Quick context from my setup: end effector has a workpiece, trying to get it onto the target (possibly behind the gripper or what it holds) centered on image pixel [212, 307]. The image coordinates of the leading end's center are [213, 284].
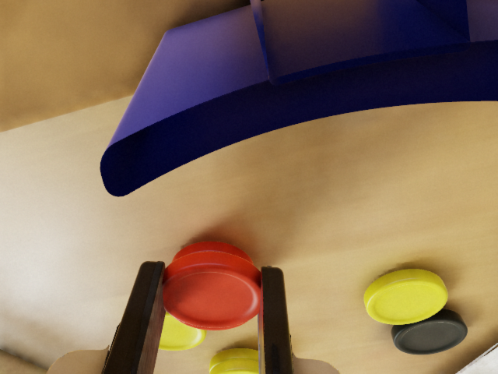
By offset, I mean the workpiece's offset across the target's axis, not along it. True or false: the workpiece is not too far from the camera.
True
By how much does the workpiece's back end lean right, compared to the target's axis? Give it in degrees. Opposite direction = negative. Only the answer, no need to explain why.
0
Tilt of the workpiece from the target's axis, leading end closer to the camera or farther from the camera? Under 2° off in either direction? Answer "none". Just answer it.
none
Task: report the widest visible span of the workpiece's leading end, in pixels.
105
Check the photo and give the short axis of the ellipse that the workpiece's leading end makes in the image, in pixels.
63
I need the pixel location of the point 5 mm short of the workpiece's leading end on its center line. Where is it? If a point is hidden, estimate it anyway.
[212, 298]
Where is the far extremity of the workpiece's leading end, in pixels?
[211, 313]
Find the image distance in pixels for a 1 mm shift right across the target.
2.9
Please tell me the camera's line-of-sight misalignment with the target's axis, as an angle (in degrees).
58
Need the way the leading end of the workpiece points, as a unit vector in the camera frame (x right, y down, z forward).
[0.00, -0.64, 0.77]
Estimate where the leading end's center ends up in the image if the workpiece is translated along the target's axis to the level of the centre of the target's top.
[214, 272]
